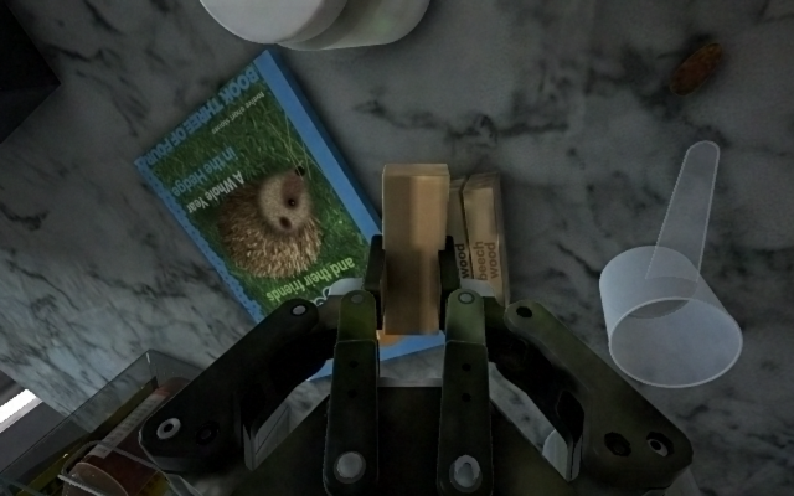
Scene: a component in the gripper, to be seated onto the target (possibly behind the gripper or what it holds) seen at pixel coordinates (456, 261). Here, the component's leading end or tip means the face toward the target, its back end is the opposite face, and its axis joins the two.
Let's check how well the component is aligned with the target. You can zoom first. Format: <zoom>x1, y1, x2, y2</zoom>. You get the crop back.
<zoom>240, 0, 630, 390</zoom>
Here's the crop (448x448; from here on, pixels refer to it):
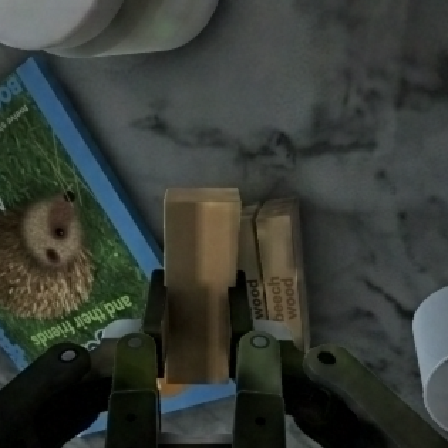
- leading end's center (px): [199, 282]
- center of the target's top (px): [248, 300]
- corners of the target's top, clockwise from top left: [217, 223], [252, 219], [276, 368], [245, 368]
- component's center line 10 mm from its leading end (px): [199, 295]
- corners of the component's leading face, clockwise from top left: [166, 186], [238, 187], [226, 361], [167, 360]
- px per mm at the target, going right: 2.3
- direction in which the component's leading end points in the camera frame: [0.04, -0.47, 0.88]
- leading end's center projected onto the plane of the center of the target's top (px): [215, 255]
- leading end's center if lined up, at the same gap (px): [237, 331]
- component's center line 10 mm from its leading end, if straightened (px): [192, 294]
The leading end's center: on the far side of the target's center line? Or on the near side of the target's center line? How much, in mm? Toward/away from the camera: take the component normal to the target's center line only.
13.5 mm to the near side
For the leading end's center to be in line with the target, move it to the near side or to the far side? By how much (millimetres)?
13.5 mm to the far side
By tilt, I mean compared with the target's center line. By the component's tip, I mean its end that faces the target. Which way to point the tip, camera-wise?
Toward the camera.
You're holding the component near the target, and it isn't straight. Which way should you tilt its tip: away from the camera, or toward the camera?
toward
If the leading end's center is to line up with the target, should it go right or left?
right
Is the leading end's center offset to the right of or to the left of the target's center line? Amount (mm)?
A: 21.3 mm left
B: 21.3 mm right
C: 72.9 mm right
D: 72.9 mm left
A
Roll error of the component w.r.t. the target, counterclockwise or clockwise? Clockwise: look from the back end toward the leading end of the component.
clockwise
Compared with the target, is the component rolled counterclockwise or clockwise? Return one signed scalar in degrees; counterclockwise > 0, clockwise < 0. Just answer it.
-13
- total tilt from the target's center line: 15°
